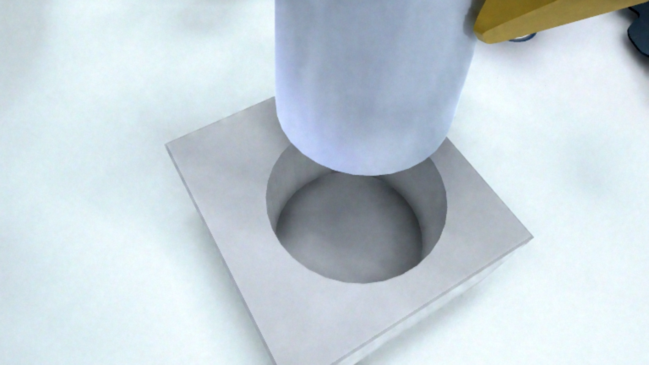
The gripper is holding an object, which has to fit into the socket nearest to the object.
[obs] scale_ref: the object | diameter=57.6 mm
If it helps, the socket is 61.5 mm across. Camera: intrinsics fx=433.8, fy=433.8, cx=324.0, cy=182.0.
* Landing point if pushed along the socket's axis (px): (358, 134)
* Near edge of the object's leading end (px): (351, 174)
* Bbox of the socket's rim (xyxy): [266, 121, 447, 282]
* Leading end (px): (363, 100)
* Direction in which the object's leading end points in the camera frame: [-0.02, 0.50, 0.86]
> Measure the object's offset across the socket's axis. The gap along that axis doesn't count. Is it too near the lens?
No
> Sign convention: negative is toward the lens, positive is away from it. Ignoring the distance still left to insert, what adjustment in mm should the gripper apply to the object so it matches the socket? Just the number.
-24.5
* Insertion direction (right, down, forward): [-0.02, 0.48, 0.88]
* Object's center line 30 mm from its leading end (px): (375, 26)
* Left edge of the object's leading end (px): (278, 87)
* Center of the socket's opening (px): (356, 194)
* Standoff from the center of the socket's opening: 19.6 mm
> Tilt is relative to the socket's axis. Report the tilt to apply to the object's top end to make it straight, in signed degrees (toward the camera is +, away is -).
+2°
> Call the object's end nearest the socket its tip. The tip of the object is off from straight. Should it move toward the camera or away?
away
